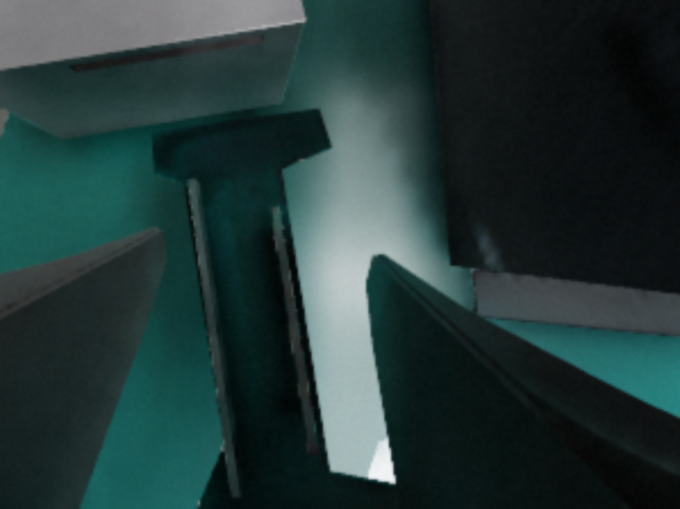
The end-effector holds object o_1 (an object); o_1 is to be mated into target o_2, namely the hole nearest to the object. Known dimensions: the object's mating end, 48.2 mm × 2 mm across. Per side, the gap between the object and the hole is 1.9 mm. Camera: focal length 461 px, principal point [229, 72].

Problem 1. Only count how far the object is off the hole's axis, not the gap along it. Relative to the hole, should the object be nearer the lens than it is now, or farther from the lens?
Nearer

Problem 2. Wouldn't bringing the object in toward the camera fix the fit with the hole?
Yes

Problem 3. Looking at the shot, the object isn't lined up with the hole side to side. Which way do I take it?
Left

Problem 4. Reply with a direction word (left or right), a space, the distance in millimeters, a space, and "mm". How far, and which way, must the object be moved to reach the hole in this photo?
left 15.3 mm

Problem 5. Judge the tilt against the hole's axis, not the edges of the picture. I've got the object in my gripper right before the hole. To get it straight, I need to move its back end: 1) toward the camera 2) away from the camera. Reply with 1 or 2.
2

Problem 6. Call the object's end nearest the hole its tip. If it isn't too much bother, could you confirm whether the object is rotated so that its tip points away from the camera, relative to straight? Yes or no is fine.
Yes
